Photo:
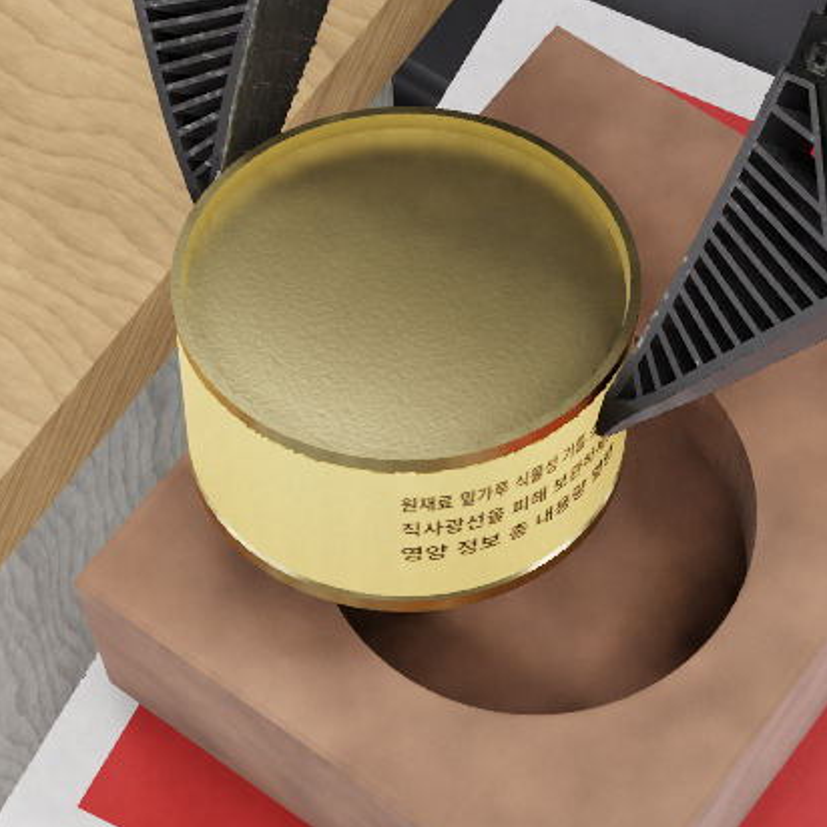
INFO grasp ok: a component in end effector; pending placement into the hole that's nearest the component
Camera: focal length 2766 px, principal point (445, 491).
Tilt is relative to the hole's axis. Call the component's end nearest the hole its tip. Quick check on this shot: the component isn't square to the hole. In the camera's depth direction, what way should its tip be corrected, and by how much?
Away from the camera, 11°

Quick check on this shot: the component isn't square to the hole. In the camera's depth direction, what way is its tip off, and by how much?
Toward the camera, 11°

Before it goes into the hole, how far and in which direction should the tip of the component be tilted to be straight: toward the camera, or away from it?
11° away from the camera

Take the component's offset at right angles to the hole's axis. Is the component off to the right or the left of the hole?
It's off to the left.

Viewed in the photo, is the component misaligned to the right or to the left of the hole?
Left

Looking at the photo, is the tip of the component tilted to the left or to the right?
To the left.

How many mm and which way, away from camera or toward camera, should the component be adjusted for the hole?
11.3 mm toward the camera.

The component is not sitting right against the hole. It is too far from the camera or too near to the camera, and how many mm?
Too far from the camera, by 11.3 mm.
